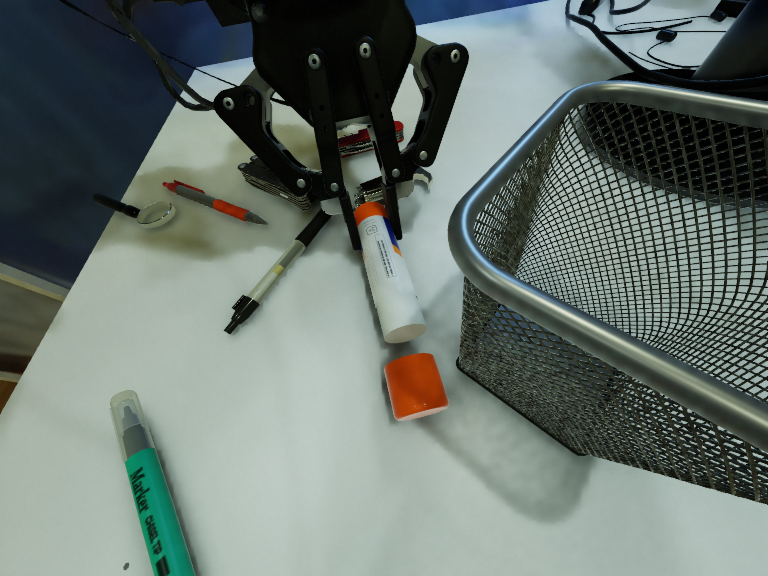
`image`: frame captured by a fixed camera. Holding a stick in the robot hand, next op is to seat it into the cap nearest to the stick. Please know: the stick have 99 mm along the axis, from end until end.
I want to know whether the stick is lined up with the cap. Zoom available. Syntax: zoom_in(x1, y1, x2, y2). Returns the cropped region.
zoom_in(330, 240, 530, 440)
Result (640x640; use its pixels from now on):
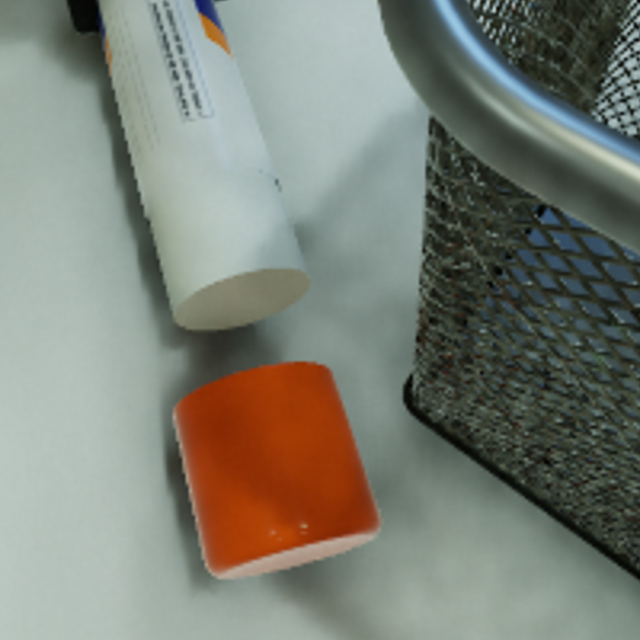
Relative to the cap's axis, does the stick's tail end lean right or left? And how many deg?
left, 1 degree
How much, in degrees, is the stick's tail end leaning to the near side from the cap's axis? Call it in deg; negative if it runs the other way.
1
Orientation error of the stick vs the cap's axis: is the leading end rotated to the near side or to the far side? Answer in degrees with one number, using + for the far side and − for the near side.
1
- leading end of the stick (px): (242,301)
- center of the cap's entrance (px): (252,394)
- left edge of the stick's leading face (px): (174,320)
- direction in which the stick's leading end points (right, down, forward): [0.23, 0.82, -0.52]
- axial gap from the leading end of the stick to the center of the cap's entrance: 15.6 mm
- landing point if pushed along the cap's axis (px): (267,387)
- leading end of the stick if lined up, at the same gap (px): (229,308)
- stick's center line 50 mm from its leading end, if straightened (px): (180,82)
